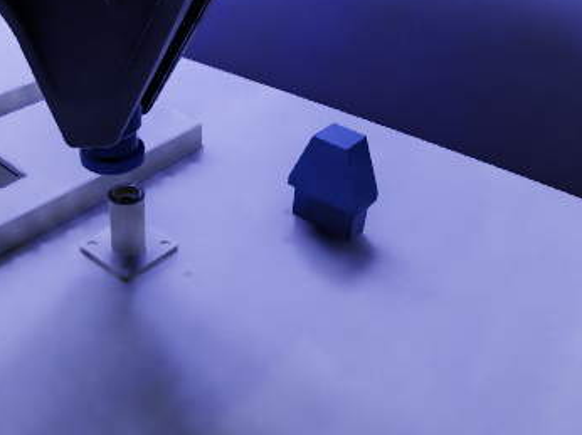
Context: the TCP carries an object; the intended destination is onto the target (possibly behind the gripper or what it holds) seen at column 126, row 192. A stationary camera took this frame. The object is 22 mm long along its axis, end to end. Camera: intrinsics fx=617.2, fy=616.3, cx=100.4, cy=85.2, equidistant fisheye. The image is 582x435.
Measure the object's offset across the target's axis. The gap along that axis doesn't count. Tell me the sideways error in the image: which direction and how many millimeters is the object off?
Left, 2.6 mm
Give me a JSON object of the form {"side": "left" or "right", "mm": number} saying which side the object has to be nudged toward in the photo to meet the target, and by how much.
{"side": "right", "mm": 2.6}
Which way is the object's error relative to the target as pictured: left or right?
Left
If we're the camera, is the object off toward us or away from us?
away from us
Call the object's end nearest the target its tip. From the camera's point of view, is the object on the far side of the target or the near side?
The far side
